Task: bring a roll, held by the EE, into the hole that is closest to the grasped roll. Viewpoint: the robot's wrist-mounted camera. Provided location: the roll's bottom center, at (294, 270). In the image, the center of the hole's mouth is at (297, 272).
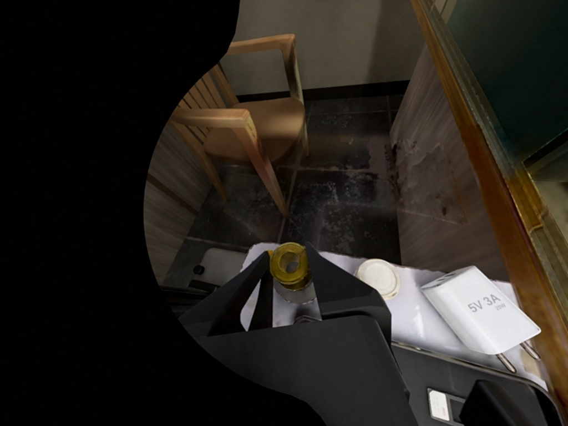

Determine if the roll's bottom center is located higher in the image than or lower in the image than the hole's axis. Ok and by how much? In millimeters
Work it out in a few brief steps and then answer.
Bottom at (294, 270), hole at (297, 272)
Gap along the axis ≈ 27.1 mm
Pushed straight in, it lands at (297, 275)
Its miss has a component of 3.0 px down in the image
Scale that way ≈ 1.07 px/mm
Offset = 3.0 / 1.07 = 2.8 mm
Answer: 2.8 mm lower
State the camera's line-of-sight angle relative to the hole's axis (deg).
12
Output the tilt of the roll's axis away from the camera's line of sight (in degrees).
21
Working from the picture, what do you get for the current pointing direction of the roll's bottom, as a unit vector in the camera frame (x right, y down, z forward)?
[0.25, 0.58, 0.78]
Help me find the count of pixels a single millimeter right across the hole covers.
1.0
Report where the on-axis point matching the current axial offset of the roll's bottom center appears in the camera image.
(294, 266)
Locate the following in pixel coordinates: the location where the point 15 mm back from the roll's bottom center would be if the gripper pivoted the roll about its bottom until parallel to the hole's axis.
(291, 266)
